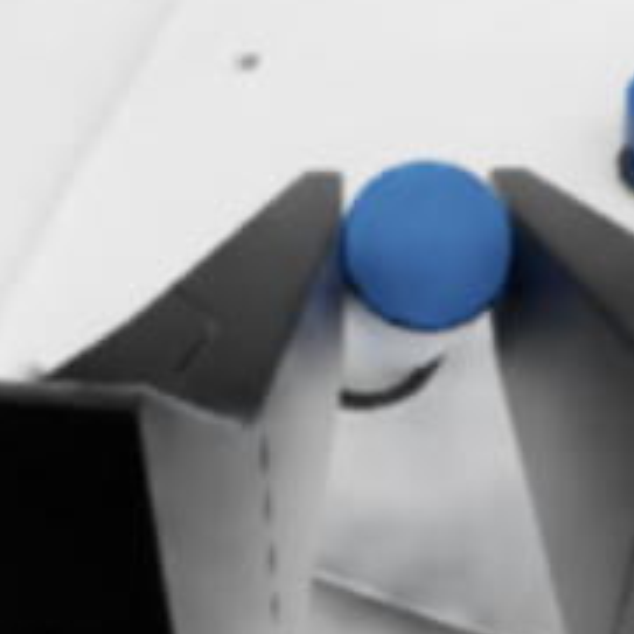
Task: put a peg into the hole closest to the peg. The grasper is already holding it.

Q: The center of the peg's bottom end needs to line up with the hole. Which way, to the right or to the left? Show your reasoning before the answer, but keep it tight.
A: Leading end at (400, 312), hole at (367, 336)
Gap along the axis ≈ 4.9 mm
Pushed straight in, it lands at (403, 325)
Its miss has a component of 37.4 px to the right
Scale that way ≈ 7.19 px/mm
Offset = 37.4 / 7.19 = 5.2 mm
=> Left
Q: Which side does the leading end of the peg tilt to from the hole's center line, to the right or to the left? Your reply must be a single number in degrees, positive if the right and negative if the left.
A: -4
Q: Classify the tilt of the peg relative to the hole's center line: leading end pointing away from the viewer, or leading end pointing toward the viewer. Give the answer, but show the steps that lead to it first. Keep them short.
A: Leading end at (400, 312)
30 mm back along its center line: (414, 278)
If it were straight, that would be at (376, 213)
The difference has a component of 68.2 px toward the viewer
At about 8.25 px/mm, that's 68.2 / 8.25 = 8.3 mm
Its rear end leans asin(8.3 / 30) = 16° that way, so its leading end points away from the viewer
=> Away
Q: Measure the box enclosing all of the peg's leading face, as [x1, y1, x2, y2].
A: [342, 255, 458, 370]
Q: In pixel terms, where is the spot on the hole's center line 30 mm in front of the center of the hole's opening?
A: (337, 245)
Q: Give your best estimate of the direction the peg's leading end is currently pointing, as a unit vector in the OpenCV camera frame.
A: [0.02, 0.36, 0.93]
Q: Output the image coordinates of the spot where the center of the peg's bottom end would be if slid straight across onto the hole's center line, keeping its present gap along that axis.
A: (363, 324)
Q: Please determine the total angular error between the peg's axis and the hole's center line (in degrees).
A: 16°
